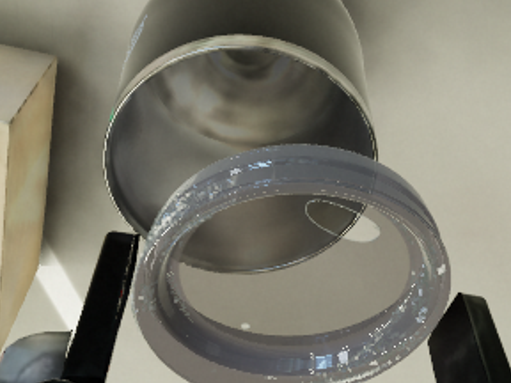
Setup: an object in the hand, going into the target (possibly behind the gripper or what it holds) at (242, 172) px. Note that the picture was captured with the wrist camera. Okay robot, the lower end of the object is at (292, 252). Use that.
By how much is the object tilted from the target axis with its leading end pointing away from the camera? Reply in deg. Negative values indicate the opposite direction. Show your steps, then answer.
Leading end at (292, 252)
10 mm back along its center line: (293, 283)
If it were straight, that would be at (294, 280)
The difference has a component of 3.2 px farther from the camera
At about 3.0 px/mm, that's 3.2 / 3.0 = 1.1 mm
Its back end leans asin(1.1 / 10) = 6° that way, so its leading end points closer to the camera
So: -6
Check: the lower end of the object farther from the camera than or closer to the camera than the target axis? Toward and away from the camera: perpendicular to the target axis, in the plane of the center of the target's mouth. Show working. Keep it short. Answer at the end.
Leading end at (292, 252), target at (242, 172)
Gap along the axis ≈ 24.5 mm
Pushed straight in, it lands at (288, 196)
Its miss has a component of 25.3 px farther from the camera
Scale that way ≈ 2.81 px/mm
Offset = 25.3 / 2.81 = 9.0 mm
So: farther
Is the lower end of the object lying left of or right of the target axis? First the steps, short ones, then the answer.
Leading end at (292, 252), target at (242, 172)
Gap along the axis ≈ 24.5 mm
Pushed straight in, it lands at (288, 196)
Its miss has a component of 46.0 px right
Scale that way ≈ 3.43 px/mm
Offset = 46.0 / 3.43 = 13.4 mm
So: right
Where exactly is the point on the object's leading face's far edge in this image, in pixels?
(290, 339)
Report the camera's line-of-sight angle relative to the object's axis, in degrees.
48
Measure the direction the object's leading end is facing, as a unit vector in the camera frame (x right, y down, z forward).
[-0.04, -0.57, 0.82]
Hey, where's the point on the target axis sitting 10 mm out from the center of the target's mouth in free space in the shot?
(241, 192)
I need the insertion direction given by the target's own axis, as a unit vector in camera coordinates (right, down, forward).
[-0.05, -0.48, 0.88]
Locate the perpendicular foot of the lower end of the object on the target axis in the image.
(239, 226)
